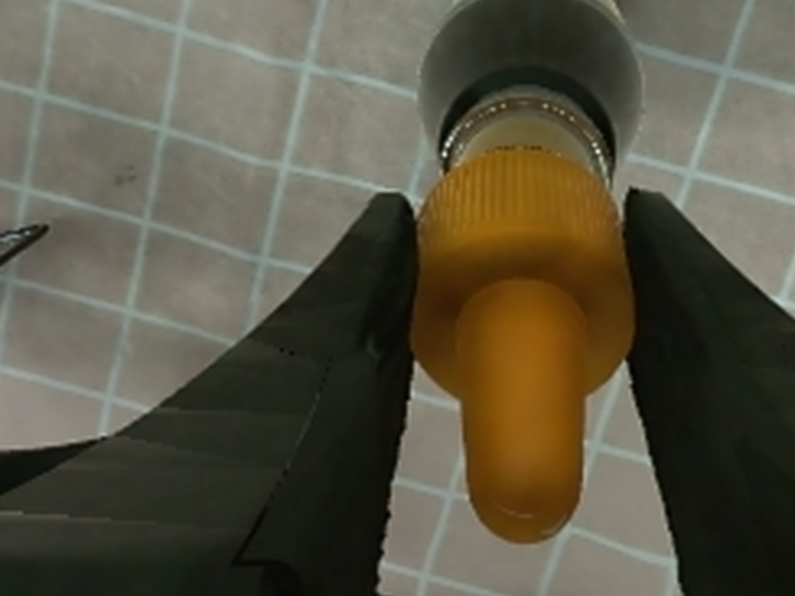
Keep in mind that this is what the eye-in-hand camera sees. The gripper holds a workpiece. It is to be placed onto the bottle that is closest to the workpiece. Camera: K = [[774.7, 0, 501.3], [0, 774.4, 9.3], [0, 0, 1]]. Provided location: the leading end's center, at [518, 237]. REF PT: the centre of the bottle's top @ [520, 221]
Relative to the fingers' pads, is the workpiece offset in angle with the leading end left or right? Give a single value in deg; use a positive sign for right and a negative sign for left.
0

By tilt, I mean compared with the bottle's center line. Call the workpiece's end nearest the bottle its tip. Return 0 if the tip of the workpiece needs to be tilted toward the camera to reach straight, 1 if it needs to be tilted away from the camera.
1

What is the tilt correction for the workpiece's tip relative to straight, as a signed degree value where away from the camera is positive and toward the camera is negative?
+8°

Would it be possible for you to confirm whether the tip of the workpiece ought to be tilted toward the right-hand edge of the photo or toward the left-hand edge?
It ought to be tilted toward the right-hand edge.

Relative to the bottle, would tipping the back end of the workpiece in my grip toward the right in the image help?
No
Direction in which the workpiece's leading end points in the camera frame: [0.00, -0.33, 0.94]
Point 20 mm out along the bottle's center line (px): [515, 290]
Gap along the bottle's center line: 4.8 mm
